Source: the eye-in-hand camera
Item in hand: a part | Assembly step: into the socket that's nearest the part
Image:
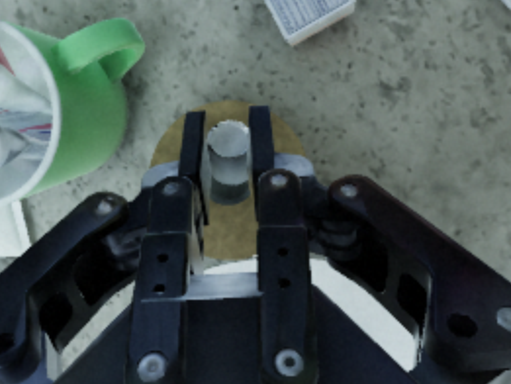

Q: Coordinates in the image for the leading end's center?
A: (232, 163)
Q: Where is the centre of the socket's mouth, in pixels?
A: (228, 177)
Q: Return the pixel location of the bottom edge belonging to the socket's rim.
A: (228, 200)
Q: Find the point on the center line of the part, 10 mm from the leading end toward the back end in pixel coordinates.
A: (230, 151)
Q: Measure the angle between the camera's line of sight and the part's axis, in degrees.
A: 26
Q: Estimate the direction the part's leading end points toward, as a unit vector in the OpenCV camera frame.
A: [0.10, 0.42, 0.90]
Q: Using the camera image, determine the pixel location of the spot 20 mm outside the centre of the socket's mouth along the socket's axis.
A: (226, 168)
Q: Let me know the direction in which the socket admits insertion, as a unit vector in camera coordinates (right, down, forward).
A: [0.06, 0.19, 0.98]
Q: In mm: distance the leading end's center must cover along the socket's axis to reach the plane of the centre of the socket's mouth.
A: Can't tell exactly when looking along the axis: about 25 to 47 mm. A side view would settle it.
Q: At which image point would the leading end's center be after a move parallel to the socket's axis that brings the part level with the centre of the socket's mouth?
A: (235, 176)
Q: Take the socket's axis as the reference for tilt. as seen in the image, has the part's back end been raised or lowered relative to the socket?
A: it's been raised.
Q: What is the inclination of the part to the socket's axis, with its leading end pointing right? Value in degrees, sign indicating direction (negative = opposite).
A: 2
